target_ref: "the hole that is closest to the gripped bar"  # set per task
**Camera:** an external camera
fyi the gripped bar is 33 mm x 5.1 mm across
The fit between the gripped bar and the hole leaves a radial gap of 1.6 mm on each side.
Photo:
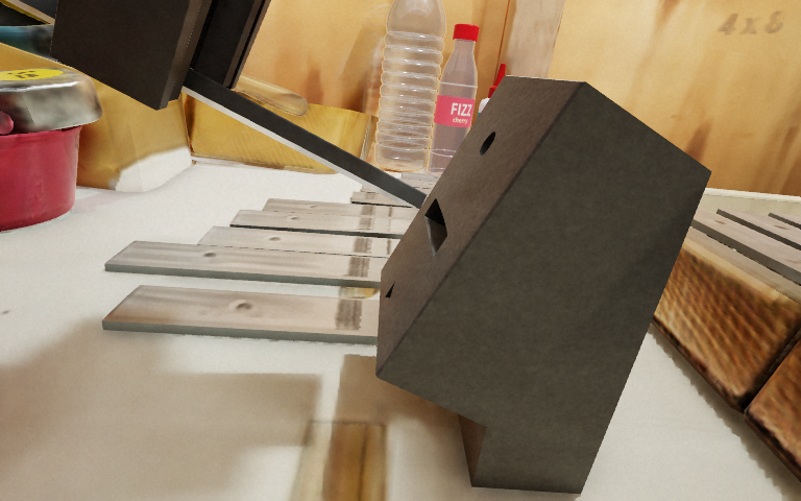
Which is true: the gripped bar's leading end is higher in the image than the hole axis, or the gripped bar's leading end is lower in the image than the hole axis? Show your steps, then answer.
Leading end at (411,199), hole at (435,223)
Gap along the axis ≈ 9.6 mm
Pushed straight in, it lands at (437,213)
Its miss has a component of 9.9 px toward the top of the picture
Scale that way ≈ 3.13 px/mm
Offset = 9.9 / 3.13 = 3.2 mm
So: higher
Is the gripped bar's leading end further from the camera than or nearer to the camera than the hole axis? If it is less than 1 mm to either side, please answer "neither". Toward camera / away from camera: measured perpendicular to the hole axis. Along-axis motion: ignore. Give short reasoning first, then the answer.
Leading end at (411,199), hole at (435,223)
Gap along the axis ≈ 9.6 mm
Pushed straight in, it lands at (437,213)
Its miss has a component of 3.0 px further from the camera
Scale that way ≈ 0.79 px/mm
Offset = 3.0 / 0.79 = 3.8 mm
So: further
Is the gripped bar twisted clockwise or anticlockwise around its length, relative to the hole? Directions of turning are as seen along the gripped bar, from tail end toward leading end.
anticlockwise
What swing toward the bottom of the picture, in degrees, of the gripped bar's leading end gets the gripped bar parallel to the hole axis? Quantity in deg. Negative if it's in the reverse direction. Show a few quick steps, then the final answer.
Leading end at (411,199)
50 mm back along its center line: (264,121)
If it were straight, that would be at (266,116)
The difference has a component of 5.6 px toward the bottom of the picture
At about 3.43 px/mm, that's 5.6 / 3.43 = 1.6 mm
Its tail end leans asin(1.6 / 50) = 2° that way, so its leading end points toward the top of the picture
So: +2
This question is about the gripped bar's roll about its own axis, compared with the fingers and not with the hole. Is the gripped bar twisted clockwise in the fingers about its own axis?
no
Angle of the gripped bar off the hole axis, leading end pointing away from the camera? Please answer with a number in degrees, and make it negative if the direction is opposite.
+1
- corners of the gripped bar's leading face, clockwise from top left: (405,191), (428,193), (420,209), (399,203)
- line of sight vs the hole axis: 75 degrees
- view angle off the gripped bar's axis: 78 degrees
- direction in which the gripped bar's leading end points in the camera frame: [0.87, 0.43, 0.23]
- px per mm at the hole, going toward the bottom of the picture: 3.2
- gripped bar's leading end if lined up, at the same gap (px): (409,208)
